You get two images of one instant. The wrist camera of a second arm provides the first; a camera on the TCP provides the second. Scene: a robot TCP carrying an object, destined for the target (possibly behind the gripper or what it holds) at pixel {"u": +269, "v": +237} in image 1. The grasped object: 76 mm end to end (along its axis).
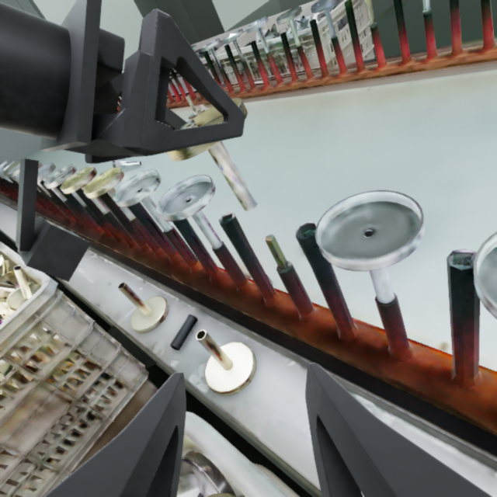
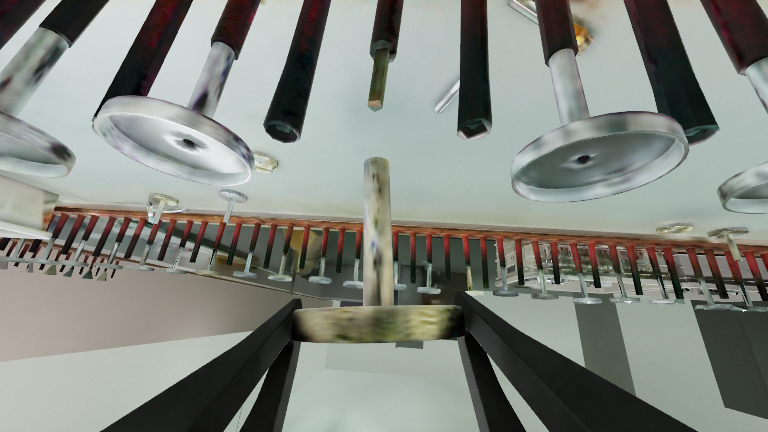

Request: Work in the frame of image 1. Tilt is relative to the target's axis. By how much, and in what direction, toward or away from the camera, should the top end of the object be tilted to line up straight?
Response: 4° toward the camera
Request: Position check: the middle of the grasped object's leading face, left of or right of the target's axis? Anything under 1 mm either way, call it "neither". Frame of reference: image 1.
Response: Left
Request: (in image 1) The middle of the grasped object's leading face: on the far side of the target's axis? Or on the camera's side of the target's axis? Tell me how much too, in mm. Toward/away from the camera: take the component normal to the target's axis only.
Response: 3 mm to the far side
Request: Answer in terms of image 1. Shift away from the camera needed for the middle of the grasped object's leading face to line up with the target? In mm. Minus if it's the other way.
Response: -3
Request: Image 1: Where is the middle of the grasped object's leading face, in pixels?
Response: (250, 206)
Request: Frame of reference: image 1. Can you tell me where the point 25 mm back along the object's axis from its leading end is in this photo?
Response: (236, 181)
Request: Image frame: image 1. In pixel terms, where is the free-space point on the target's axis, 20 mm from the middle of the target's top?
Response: (260, 220)
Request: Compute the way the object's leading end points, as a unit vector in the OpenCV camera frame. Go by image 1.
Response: [0.46, 0.70, 0.54]
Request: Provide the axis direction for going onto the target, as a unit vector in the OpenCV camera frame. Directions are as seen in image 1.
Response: [0.40, 0.69, 0.60]
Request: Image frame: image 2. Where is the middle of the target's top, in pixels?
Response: (375, 106)
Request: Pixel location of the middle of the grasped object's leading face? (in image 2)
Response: (376, 163)
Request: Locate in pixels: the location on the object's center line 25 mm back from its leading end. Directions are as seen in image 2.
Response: (377, 211)
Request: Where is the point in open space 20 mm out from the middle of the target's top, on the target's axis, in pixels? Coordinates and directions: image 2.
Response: (372, 137)
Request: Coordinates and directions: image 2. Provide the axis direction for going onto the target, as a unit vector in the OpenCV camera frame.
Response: [0.07, -0.94, 0.35]
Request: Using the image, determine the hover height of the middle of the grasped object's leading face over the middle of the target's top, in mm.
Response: 35
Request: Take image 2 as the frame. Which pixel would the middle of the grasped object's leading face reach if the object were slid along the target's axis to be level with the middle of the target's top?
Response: (381, 107)
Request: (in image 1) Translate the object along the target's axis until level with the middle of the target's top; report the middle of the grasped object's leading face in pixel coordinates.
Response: (266, 236)
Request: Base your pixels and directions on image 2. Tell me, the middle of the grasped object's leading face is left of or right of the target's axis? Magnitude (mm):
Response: 4 mm right
